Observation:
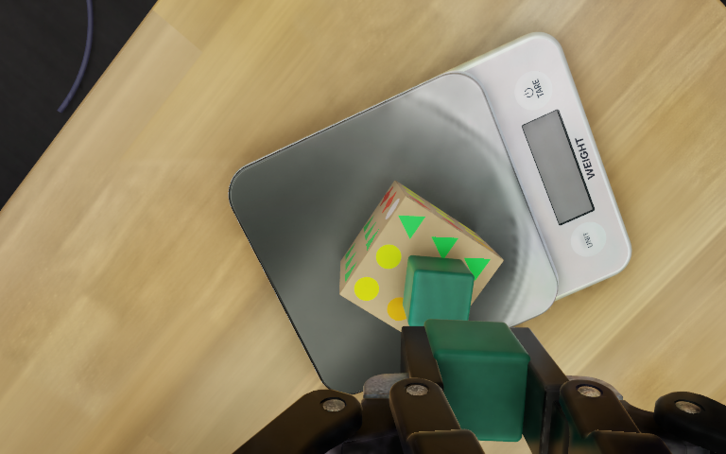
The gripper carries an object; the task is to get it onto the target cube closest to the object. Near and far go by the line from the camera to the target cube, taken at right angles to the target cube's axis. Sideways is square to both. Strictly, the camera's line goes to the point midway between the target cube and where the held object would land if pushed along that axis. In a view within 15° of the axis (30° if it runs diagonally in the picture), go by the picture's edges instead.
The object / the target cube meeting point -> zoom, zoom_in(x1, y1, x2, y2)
zoom_in(340, 204, 590, 454)
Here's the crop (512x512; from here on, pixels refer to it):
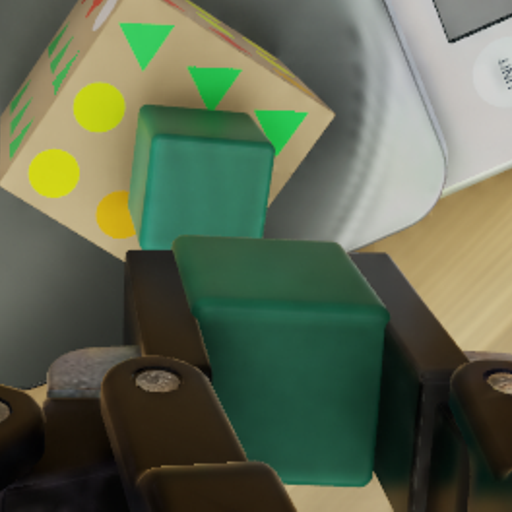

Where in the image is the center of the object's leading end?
(249, 314)

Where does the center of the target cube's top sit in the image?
(208, 200)

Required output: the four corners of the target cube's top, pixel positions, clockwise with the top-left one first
(154, 135), (277, 146), (260, 262), (139, 253)

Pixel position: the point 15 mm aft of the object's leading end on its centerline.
(269, 361)

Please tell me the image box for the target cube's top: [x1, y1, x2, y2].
[139, 135, 277, 262]

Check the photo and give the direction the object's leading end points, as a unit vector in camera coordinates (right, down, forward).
[0.00, -0.19, 0.98]

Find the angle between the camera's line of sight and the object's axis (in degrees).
27

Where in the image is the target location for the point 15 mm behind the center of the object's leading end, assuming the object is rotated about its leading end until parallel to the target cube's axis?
(272, 363)

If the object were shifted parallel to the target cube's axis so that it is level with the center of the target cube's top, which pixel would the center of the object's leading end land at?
(188, 182)

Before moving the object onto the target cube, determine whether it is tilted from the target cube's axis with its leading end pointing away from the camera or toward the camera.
away

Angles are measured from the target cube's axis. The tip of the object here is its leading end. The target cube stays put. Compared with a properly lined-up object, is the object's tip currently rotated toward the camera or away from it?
The tip is rotated 2° away from the camera.

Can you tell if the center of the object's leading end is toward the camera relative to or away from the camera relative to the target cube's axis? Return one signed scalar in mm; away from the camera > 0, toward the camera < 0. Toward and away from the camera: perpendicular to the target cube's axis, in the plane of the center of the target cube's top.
-5.3

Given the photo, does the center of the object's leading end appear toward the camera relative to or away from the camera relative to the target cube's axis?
toward

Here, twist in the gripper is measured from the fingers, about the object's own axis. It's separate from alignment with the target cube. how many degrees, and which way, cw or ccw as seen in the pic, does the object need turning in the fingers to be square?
2° ccw

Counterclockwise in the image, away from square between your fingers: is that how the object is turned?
No

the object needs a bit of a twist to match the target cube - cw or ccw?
cw

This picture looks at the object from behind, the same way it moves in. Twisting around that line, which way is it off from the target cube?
Counterclockwise.
